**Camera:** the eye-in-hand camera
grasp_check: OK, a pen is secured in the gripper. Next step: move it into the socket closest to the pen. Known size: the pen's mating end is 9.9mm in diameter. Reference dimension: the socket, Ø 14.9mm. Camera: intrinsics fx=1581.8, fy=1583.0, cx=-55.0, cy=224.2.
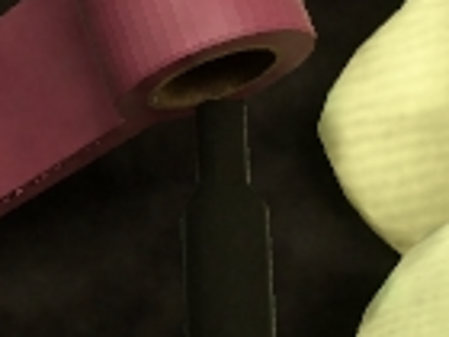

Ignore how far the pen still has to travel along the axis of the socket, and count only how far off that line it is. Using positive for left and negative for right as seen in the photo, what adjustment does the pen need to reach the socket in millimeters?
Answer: -0.8 mm
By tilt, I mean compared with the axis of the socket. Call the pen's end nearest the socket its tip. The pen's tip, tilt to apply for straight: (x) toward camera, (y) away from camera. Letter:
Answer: x
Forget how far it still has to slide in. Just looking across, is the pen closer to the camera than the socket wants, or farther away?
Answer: farther away
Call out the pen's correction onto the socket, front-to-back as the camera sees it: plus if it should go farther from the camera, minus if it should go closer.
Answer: -4.0 mm
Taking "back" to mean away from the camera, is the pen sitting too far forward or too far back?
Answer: too far back
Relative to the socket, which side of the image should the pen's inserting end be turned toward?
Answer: Left
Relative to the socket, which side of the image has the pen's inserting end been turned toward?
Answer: Right
